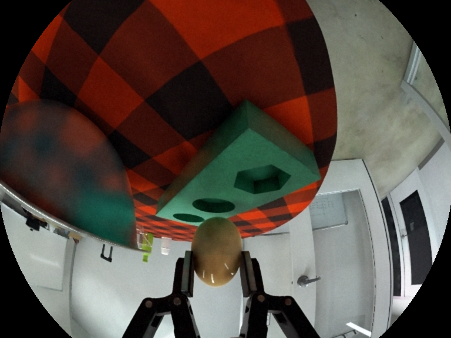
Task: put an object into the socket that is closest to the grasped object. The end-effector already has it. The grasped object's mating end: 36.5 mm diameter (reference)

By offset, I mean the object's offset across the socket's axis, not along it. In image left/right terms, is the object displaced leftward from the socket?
No
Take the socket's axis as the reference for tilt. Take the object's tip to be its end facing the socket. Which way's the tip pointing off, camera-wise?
Toward the camera.
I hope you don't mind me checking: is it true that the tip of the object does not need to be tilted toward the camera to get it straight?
Yes
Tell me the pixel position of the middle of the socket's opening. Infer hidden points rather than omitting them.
(213, 206)
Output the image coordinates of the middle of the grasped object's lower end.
(219, 216)
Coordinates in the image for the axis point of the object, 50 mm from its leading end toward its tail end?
(215, 270)
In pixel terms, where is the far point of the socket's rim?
(213, 212)
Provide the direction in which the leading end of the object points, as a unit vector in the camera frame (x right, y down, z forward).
[0.06, -0.93, 0.36]
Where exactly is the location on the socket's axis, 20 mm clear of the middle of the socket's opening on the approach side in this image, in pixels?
(212, 227)
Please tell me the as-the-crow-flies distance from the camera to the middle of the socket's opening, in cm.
14.6 cm
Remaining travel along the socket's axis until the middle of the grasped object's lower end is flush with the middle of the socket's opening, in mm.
10 mm
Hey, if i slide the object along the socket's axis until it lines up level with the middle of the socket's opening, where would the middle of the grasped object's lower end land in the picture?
(219, 206)
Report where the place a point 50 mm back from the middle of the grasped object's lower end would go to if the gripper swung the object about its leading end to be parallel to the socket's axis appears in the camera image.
(216, 272)
